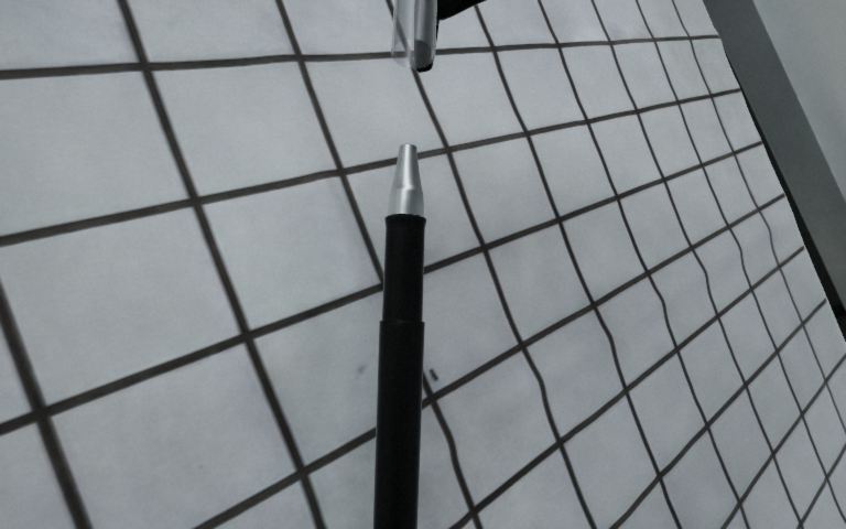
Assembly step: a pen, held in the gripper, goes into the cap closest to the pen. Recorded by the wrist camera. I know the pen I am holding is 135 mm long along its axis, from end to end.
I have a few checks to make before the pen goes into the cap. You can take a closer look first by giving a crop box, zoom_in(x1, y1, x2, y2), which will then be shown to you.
zoom_in(250, 0, 600, 350)
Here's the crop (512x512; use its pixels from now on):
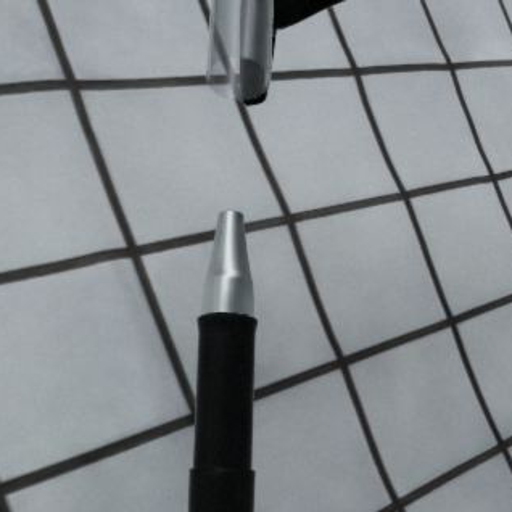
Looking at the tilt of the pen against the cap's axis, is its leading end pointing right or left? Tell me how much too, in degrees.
left, 1°
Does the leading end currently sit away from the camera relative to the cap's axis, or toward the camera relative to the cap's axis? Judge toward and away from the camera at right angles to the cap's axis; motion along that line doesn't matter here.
away
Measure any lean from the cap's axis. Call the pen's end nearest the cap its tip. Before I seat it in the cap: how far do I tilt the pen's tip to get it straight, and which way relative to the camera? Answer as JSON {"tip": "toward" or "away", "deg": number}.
{"tip": "away", "deg": 15}
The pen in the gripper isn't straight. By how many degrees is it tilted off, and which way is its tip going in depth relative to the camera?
15°, tip toward the camera
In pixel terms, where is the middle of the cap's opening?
[238, 79]
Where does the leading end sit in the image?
[231, 212]
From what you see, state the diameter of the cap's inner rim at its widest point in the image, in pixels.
60 px
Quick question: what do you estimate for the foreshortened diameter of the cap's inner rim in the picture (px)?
41 px
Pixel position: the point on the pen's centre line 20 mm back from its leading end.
[226, 350]
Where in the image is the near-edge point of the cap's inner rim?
[239, 58]
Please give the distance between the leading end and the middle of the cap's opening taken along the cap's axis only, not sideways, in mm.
21.9 mm
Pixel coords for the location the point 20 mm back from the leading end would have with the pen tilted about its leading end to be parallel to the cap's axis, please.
[224, 341]
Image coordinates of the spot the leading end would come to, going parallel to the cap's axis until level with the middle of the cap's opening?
[237, 86]
